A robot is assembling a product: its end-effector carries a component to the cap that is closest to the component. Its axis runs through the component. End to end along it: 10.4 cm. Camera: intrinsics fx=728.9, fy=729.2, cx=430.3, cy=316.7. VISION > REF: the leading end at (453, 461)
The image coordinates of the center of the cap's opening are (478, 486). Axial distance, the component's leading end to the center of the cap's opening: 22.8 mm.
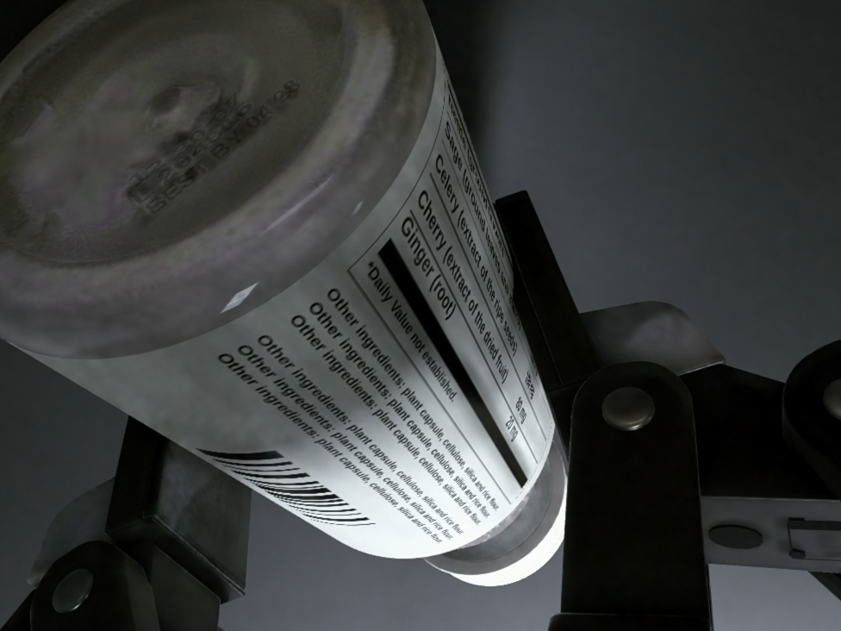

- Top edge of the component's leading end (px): (449, 384)
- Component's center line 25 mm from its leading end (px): (417, 416)
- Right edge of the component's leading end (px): (537, 449)
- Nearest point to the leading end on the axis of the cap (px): (443, 443)
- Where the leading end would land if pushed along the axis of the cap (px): (488, 503)
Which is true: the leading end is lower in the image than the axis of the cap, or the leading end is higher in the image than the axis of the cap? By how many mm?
5 mm lower
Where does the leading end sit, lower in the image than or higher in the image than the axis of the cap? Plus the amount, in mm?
5 mm lower
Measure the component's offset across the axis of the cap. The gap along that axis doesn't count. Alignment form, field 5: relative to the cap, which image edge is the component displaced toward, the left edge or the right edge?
Right edge
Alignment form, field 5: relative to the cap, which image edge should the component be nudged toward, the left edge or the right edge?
Left edge
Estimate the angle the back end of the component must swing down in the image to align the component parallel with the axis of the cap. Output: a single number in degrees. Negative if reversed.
-7
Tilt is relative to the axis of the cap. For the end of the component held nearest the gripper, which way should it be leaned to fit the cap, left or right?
left
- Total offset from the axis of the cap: 5 mm
